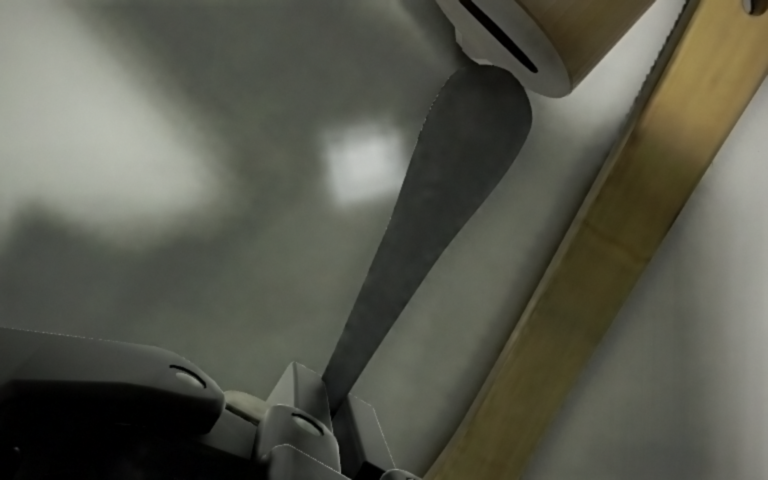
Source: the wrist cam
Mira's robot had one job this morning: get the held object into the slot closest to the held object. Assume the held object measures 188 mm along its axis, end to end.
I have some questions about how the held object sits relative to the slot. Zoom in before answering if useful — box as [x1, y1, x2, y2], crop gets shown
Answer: [170, 0, 610, 440]
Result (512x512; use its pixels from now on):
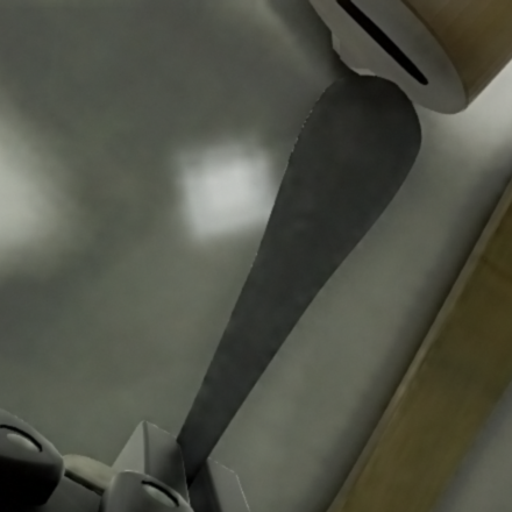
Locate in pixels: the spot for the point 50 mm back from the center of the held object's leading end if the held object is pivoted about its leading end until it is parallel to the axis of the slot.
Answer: (216, 274)
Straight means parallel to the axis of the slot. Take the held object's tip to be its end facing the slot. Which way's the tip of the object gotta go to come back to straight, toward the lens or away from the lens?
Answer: Toward
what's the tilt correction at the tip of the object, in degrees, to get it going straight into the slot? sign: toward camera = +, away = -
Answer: +14°
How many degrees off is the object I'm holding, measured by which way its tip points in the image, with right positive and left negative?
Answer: -12°
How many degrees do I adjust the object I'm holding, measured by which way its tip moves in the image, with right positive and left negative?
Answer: 12°
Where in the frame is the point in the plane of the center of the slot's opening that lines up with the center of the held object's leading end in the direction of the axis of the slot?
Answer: (410, 65)
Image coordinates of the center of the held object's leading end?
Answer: (392, 84)
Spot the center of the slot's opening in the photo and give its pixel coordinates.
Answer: (377, 34)
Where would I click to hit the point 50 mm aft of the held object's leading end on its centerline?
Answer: (270, 305)
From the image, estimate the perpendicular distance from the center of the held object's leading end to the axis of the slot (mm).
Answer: 8.7 mm
